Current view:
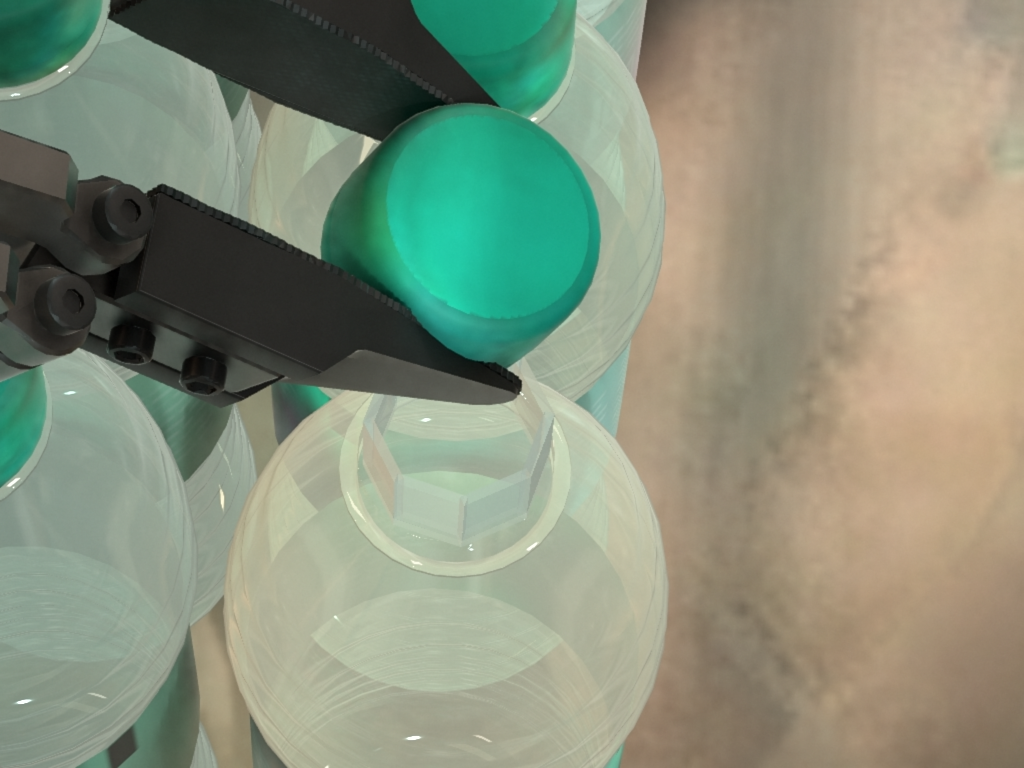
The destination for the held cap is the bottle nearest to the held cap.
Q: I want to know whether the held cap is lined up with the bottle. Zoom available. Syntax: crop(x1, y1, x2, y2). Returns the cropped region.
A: crop(180, 110, 730, 660)
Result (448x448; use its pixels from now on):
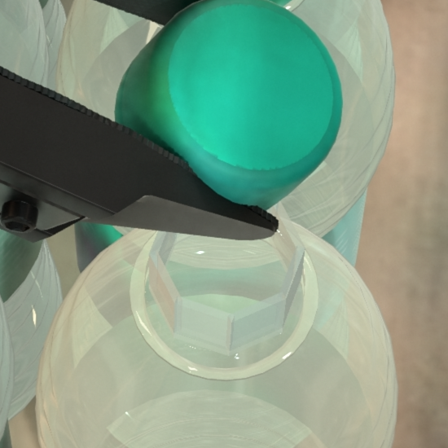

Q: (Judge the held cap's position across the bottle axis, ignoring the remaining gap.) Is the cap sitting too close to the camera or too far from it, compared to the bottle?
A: Too far

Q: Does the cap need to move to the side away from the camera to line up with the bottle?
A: No

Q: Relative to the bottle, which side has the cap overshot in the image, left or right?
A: Left

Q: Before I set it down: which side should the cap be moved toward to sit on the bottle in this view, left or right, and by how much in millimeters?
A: Right, 3.8 millimeters
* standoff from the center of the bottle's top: 37.0 mm
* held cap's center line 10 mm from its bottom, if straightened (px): [212, 95]

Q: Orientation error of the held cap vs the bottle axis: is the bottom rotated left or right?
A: left
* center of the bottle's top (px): [227, 250]
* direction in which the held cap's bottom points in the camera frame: [-0.36, 0.30, 0.89]
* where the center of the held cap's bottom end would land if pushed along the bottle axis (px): [205, 229]
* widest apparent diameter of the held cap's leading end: 204 px
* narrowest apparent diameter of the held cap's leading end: 178 px

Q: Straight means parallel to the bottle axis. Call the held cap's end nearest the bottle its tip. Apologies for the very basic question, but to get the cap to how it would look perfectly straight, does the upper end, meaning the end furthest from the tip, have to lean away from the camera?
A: Yes

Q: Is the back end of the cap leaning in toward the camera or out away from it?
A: toward
